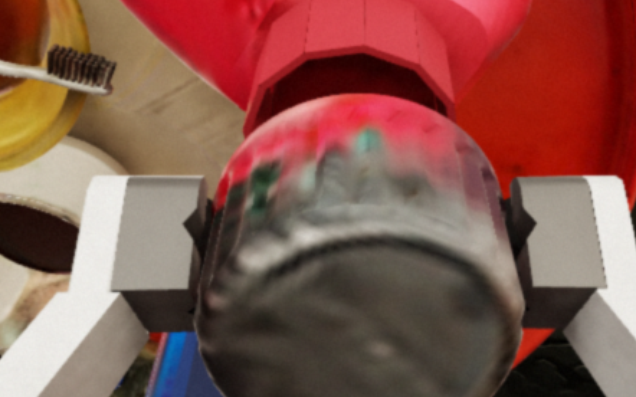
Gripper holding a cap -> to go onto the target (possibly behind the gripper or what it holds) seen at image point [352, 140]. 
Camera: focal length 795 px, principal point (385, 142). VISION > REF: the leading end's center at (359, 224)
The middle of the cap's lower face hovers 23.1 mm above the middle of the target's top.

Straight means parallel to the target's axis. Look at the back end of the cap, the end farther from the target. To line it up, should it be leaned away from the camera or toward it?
Away
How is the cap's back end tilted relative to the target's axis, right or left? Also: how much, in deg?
1 deg right
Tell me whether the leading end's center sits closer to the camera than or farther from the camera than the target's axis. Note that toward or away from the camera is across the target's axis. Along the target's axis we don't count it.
Closer
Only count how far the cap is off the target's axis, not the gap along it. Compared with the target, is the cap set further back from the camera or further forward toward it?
Further forward
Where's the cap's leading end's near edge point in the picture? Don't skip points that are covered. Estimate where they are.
(362, 93)
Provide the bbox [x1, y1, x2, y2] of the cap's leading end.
[213, 94, 503, 334]
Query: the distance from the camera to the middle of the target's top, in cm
14.1 cm
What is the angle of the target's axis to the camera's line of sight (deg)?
36
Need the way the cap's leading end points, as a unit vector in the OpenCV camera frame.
[-0.04, -0.48, 0.88]
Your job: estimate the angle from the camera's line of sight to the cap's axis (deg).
34
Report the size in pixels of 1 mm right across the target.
5.6
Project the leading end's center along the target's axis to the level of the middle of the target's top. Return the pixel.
(360, 137)
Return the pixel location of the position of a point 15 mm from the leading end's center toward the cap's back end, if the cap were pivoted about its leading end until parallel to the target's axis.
(358, 297)
